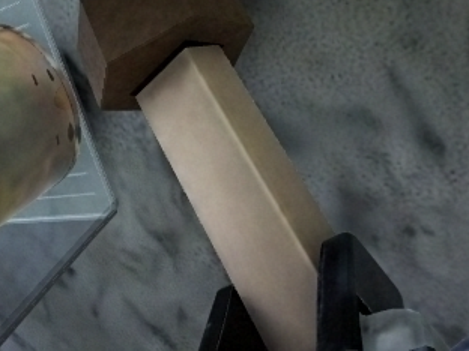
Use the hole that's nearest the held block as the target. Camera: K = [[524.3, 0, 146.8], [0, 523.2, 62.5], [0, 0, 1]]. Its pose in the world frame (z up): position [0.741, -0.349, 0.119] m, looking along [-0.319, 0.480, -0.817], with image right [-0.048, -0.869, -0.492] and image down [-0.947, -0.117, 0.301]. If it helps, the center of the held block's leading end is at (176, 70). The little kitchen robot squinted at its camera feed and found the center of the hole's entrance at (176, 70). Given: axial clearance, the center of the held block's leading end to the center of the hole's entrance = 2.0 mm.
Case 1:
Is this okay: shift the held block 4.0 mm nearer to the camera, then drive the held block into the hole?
No. That move goes the wrong way. Swing the held block's back end 4 degrees to the left and 7 degrees nearer to the camera, pivoting on its leading end. Twist it 3 degrees clockwise, as seen from its back end. Shift the held block 4.0 mm further from the camera. Then push it straight in.
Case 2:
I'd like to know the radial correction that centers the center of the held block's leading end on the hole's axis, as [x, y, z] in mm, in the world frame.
[-2.6, 0.6, -2.9]
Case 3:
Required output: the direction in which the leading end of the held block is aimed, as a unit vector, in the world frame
[0.68, 0.66, -0.32]
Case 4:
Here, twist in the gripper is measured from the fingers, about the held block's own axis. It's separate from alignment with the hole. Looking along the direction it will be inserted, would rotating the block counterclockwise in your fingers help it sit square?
No
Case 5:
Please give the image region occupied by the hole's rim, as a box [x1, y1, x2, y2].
[128, 39, 225, 96]
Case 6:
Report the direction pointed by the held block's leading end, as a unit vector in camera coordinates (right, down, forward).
[-0.45, -0.82, 0.36]
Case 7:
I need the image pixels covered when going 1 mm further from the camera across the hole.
1.5
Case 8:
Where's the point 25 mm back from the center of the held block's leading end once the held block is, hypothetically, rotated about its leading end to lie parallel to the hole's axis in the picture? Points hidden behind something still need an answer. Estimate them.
(213, 149)
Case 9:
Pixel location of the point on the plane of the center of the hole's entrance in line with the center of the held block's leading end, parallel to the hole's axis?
(173, 65)
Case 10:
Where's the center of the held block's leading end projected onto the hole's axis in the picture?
(178, 76)
